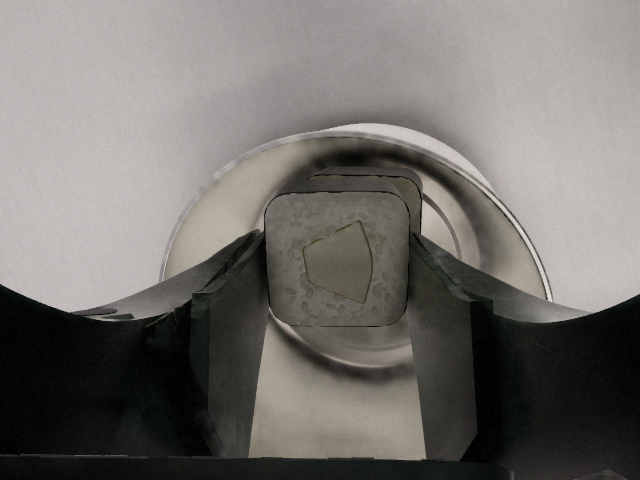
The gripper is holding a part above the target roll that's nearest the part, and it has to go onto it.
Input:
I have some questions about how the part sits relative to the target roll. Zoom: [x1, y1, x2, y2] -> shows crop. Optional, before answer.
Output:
[200, 50, 500, 350]
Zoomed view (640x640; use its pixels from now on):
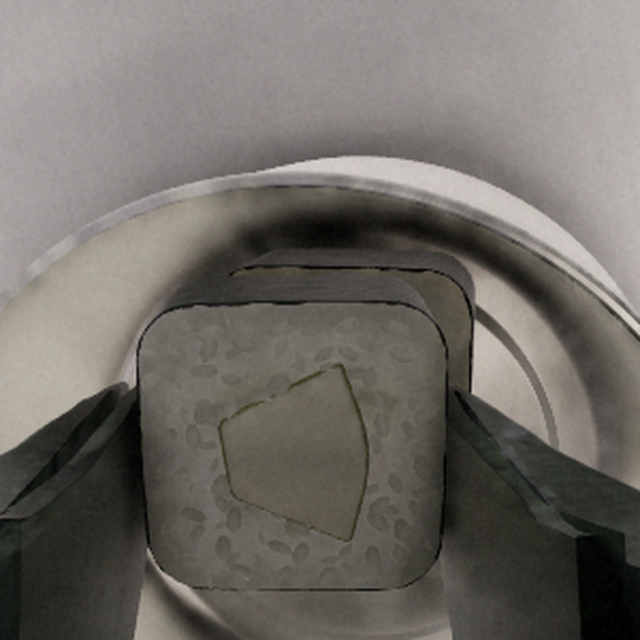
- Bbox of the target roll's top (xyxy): [205, 264, 475, 530]
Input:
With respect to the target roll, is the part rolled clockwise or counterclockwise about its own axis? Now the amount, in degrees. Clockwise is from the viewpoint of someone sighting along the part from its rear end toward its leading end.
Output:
Counterclockwise, 0.5 degrees
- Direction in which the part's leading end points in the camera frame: [0.06, -0.29, 0.96]
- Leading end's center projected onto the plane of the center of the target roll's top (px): (302, 393)
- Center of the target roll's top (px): (335, 397)
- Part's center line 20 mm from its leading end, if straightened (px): (267, 443)
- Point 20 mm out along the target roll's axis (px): (314, 434)
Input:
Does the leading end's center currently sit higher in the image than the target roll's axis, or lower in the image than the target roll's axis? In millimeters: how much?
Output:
Higher, 0.4 mm
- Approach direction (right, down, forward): [0.23, -0.27, 0.94]
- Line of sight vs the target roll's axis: 17.5 degrees
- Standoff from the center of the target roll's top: 6.4 mm
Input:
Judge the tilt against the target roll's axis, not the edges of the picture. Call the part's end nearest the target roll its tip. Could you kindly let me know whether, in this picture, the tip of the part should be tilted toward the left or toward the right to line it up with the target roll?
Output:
The tip should be tilted toward the right.
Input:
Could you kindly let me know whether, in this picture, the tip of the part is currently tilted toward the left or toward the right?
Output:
The tip is tilted toward the left.
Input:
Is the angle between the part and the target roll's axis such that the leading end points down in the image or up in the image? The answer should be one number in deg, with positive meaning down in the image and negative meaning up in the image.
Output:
-0.7
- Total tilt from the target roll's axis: 10.0 degrees
